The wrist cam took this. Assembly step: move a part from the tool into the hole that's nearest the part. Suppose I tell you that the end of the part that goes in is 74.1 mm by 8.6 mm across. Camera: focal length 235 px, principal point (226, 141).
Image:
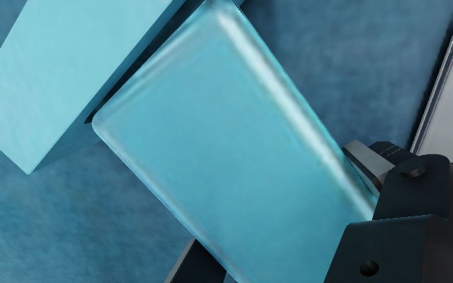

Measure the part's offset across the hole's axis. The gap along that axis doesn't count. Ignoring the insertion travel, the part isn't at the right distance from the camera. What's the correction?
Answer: Move it farther from the camera.
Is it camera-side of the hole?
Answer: Yes.
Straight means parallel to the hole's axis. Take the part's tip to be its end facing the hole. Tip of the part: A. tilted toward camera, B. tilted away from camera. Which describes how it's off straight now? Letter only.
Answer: A
